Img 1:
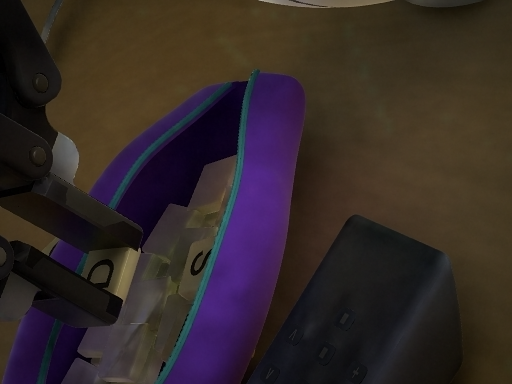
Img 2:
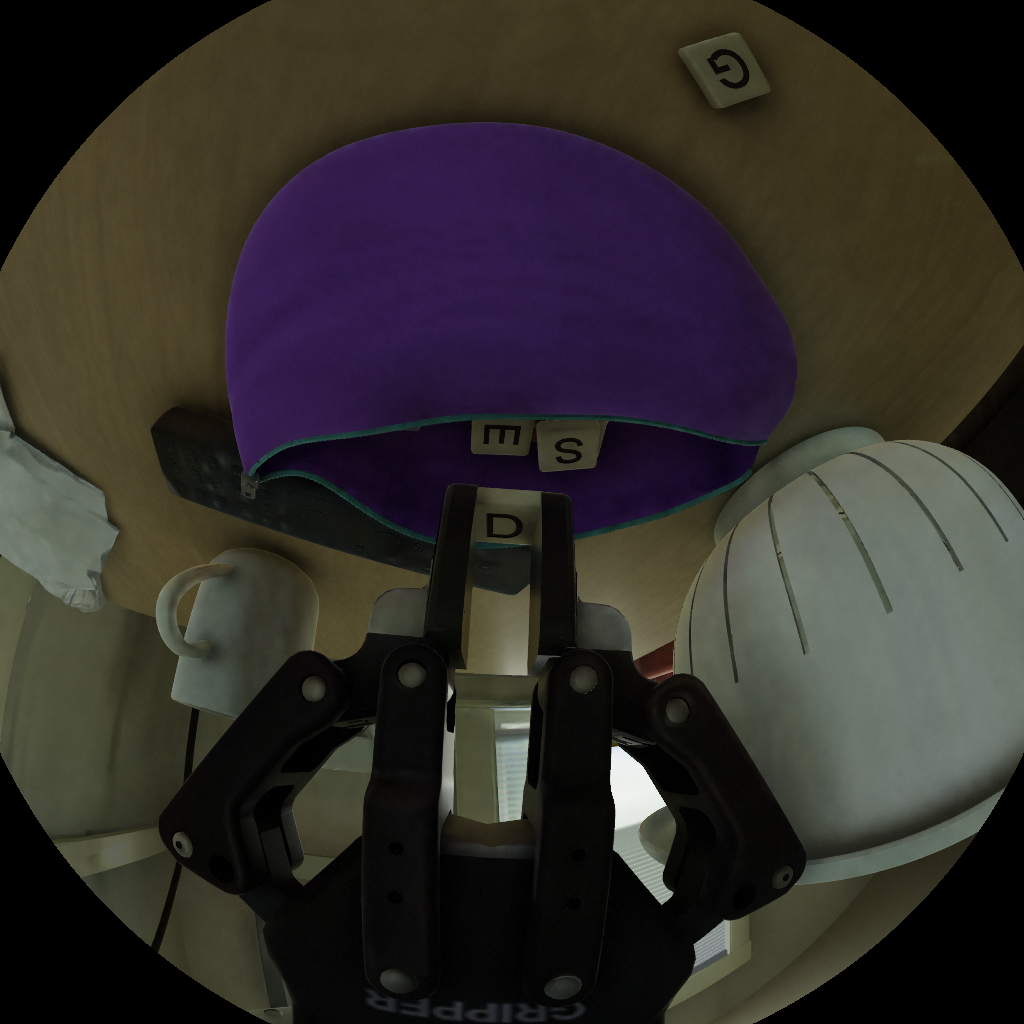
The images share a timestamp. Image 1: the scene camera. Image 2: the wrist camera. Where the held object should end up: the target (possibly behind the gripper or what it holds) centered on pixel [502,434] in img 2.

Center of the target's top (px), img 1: [189, 330]
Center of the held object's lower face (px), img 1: [112, 280]
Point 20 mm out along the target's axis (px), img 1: [140, 297]
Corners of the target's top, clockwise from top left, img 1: [180, 302], [221, 300], [198, 359], [157, 359]
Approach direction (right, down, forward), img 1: [0.66, 0.52, 0.54]
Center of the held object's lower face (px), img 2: [506, 510]
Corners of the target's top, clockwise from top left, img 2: [472, 409], [537, 412], [528, 457], [470, 455]
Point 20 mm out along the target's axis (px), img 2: [504, 484]
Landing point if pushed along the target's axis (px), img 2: [502, 431]
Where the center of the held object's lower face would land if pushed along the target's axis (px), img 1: [185, 330]
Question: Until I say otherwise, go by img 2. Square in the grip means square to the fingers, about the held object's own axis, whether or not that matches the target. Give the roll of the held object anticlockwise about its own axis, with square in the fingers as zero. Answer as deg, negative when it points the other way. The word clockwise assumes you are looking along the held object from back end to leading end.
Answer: 1
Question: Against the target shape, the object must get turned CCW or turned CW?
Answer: CW
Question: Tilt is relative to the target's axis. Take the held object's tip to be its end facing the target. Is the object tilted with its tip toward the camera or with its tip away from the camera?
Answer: It's tilted 2° with its tip toward the camera.
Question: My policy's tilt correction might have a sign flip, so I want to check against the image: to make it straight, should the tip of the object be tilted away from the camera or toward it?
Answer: The tip should be tilted away from the camera.
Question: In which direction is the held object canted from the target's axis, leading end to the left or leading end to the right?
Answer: Right
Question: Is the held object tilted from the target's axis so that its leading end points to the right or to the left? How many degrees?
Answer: Right, 5°
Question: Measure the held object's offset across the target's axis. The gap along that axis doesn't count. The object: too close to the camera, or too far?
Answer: Too close
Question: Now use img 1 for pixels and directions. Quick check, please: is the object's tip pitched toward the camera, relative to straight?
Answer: No
